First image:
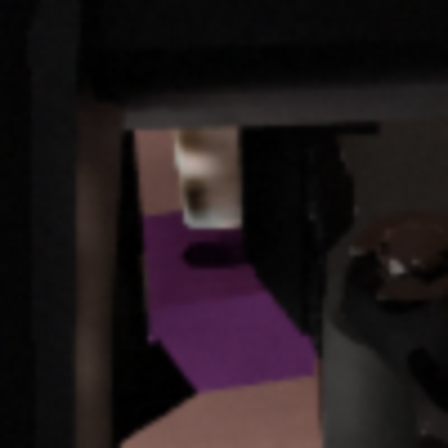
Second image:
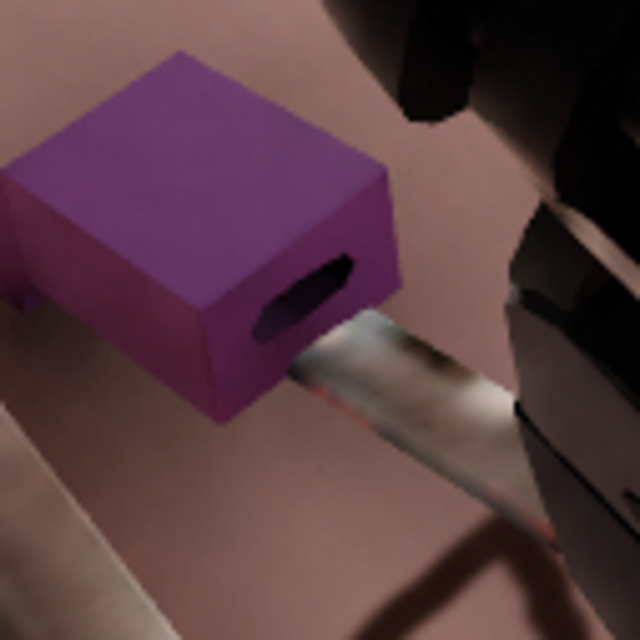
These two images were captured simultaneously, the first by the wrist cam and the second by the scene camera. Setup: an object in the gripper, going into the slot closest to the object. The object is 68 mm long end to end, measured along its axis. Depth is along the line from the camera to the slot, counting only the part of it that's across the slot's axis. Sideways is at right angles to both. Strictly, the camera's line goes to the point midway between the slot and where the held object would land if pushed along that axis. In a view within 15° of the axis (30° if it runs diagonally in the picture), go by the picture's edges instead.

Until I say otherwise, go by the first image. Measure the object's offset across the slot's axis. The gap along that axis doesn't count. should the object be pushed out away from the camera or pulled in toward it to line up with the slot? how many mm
pulled in toward the camera, 3 mm
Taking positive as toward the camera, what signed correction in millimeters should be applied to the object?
+3 mm
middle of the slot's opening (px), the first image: [229, 252]
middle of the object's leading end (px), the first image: [226, 219]
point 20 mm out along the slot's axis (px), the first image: [225, 156]
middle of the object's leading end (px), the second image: [329, 341]
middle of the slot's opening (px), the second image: [303, 297]
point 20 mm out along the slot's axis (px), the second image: [510, 433]
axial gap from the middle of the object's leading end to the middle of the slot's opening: 0.002 m
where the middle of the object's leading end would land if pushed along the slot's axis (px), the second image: [306, 326]
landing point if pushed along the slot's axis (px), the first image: [226, 230]
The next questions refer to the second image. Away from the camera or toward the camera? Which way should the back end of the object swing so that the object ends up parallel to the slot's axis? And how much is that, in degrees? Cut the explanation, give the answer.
toward, 1 deg
